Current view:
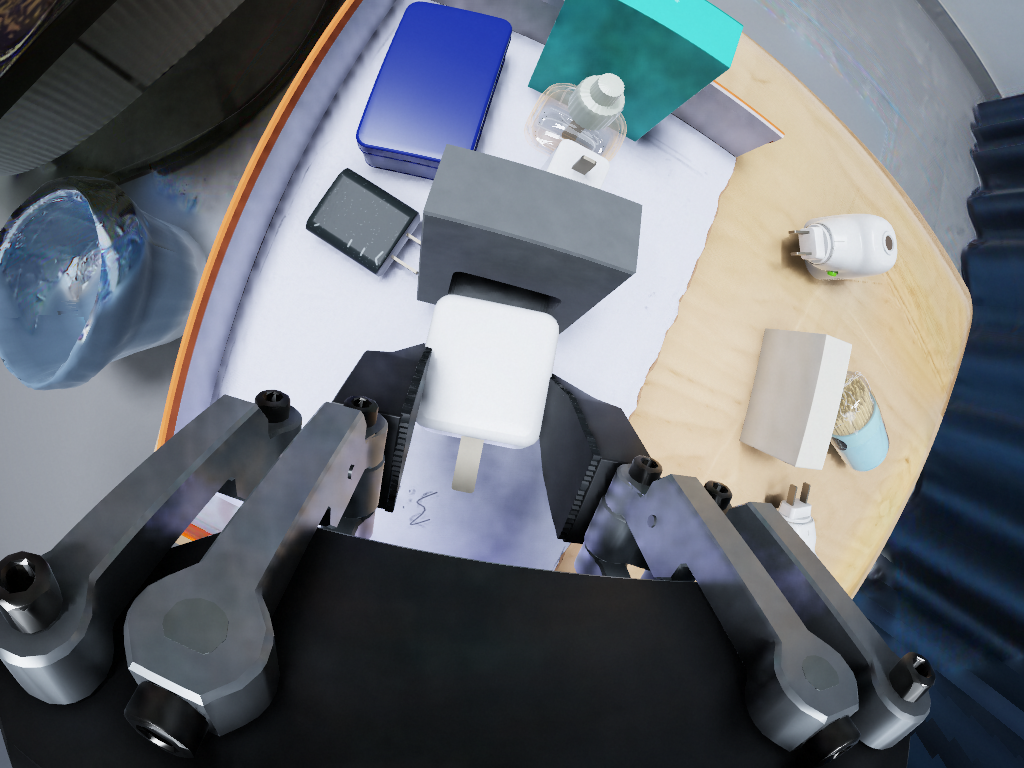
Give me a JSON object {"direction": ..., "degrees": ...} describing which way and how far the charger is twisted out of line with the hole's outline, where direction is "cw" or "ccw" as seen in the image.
{"direction": "ccw", "degrees": 8}
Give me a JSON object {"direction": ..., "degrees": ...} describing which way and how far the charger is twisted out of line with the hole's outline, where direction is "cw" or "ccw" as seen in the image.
{"direction": "ccw", "degrees": 8}
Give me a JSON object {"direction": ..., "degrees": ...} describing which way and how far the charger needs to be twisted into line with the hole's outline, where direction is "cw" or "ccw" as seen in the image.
{"direction": "cw", "degrees": 8}
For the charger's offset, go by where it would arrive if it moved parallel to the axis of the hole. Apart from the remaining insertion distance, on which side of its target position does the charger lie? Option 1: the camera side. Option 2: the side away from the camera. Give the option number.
1
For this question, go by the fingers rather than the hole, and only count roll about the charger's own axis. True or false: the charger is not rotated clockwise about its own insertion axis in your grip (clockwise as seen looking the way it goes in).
True
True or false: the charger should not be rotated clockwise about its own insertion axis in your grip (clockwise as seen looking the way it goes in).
False
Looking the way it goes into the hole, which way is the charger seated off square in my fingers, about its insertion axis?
Counterclockwise
